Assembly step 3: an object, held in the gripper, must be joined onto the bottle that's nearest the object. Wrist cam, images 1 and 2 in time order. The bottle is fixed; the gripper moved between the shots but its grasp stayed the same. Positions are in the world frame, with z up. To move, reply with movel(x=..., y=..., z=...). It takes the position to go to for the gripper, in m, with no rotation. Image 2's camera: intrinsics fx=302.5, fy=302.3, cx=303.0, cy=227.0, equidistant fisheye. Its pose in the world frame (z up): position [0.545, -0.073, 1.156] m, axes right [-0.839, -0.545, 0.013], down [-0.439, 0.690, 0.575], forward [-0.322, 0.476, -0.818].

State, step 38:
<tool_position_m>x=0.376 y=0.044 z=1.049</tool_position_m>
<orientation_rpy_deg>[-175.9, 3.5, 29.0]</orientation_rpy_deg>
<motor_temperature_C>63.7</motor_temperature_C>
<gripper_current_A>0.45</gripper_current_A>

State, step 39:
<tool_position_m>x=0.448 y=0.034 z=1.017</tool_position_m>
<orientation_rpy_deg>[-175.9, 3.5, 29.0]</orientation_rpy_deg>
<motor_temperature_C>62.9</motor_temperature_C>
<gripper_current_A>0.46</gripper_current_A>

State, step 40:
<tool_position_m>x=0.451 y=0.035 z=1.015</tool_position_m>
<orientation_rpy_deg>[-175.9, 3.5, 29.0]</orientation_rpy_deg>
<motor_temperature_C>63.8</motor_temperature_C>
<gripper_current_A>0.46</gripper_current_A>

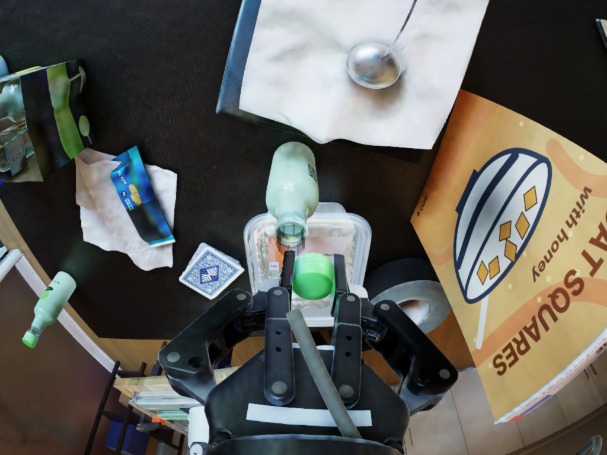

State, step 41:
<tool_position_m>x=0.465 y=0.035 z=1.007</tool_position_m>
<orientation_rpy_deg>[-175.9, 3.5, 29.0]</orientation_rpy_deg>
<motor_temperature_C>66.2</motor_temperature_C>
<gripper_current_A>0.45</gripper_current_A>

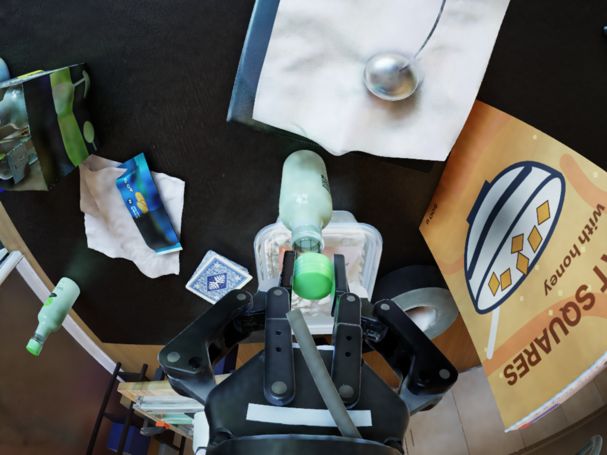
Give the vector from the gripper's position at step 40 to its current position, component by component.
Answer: x=0.014 y=0.000 z=-0.008

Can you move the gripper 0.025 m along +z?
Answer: movel(x=0.465, y=0.035, z=1.032)

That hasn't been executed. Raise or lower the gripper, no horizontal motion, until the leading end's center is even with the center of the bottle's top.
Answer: movel(x=0.465, y=0.035, z=0.993)
